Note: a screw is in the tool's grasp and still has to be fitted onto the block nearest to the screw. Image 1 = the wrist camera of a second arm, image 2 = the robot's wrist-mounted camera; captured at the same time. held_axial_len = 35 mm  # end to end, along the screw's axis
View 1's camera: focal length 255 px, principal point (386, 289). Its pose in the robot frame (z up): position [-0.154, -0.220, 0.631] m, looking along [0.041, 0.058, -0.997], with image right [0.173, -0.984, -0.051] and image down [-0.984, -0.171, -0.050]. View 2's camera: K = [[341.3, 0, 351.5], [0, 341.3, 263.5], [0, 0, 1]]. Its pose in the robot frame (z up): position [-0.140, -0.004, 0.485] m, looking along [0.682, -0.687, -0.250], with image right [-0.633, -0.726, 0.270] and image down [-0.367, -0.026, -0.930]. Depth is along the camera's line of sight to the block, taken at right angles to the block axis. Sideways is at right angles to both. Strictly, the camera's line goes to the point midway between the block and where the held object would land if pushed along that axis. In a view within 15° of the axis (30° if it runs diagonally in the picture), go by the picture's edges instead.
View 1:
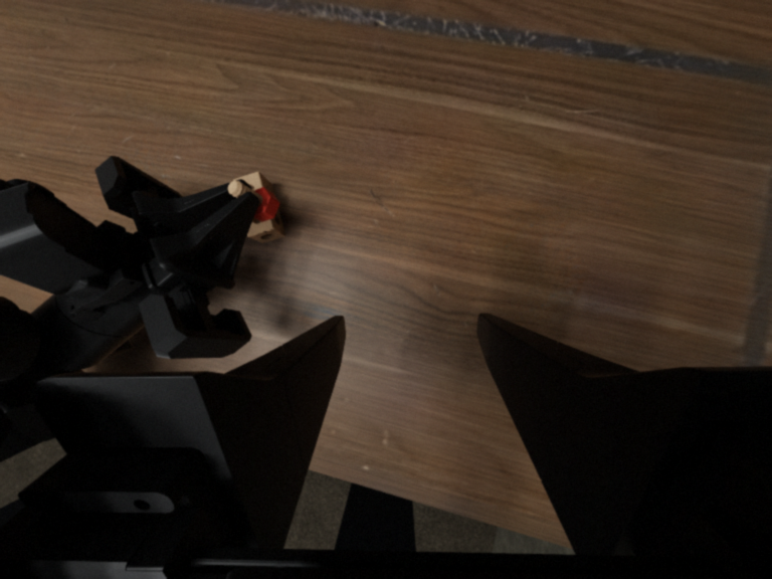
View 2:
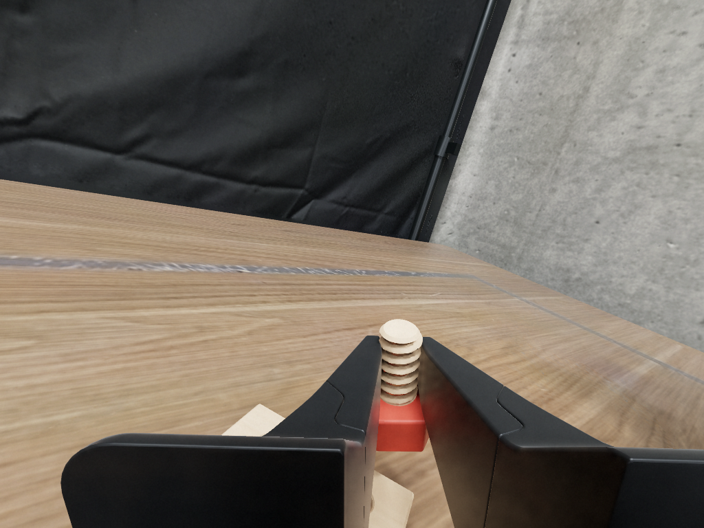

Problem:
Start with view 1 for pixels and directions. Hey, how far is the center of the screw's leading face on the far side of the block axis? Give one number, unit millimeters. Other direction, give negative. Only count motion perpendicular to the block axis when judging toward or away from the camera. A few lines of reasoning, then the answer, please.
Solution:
View 1: leading end at (268, 208), block at (253, 203)
View 2: leading end at (394, 419), block at (312, 470)
Let g be the gap along the axis, d the offset away from view 1's camera, and s the offset downward in view 1
s ≈ -4.7 mm
In view 1 it looks -11.1 mm out along the axis: 0.59 g + 0.81 d + 0.01 s = -11.1
In view 2 it looks 21.0 mm out along the axis: 0.7 g - 0.3 d - 0.65 s = 21.0
Solving: g = 15.1 mm, d = -24.6 mm
So: -24.6
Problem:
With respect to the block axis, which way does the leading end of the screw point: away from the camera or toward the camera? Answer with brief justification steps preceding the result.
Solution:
Leading end at (268, 208)
30 mm back along its center line: (238, 190)
If it were straight, that would be at (248, 193)
The difference has a component of 10.8 px away from the camera
At about 1.23 px/mm, that's 10.8 / 1.23 = 8.8 mm
Its back end leans asin(8.8 / 30) = 17° that way, so its leading end points toward the camera
So: Toward
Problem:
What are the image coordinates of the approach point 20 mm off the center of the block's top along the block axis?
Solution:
(240, 195)
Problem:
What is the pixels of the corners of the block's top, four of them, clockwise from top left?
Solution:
(232, 178), (258, 170), (274, 229), (247, 237)
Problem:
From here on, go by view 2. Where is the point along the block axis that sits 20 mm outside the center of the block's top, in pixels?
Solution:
(329, 415)
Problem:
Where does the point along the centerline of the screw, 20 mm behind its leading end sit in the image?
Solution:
(398, 370)
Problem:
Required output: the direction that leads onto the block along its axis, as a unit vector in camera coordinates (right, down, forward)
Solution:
[-0.27, 0.93, 0.25]
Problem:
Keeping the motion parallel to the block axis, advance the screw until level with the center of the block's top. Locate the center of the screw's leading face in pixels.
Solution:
(381, 456)
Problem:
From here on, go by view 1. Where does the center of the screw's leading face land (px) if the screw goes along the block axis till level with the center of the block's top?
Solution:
(276, 214)
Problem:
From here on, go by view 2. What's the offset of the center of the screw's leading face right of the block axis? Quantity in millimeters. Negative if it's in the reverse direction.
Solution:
18.8
